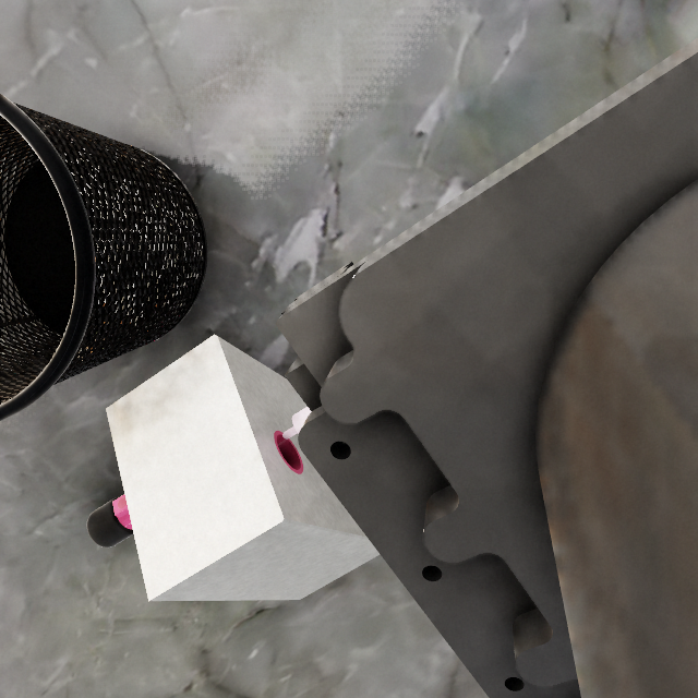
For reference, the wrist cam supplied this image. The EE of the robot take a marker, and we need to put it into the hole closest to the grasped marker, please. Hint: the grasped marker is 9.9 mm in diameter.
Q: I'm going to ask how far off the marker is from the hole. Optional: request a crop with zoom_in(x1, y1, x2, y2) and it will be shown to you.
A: zoom_in(210, 390, 320, 500)
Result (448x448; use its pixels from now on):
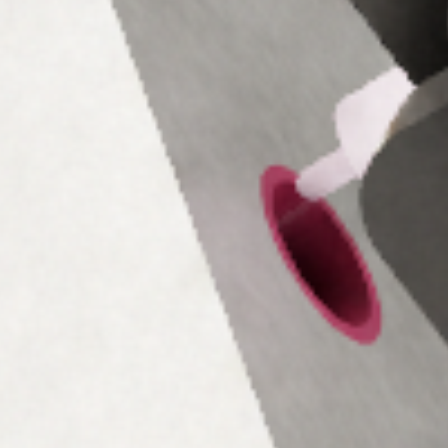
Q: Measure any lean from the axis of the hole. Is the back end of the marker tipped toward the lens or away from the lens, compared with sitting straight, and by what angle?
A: Toward the lens, 5.5°
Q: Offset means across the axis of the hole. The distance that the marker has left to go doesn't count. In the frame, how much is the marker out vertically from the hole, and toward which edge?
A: 4 mm, toward the top edge
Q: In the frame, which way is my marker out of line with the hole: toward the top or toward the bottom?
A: top
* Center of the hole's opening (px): (322, 253)
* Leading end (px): (300, 191)
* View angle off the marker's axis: 64.7 degrees
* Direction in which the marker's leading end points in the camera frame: [-0.82, 0.51, 0.27]
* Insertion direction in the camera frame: [-0.83, 0.53, 0.18]
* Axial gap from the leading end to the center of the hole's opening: 1 mm
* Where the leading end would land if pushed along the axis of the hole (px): (286, 199)
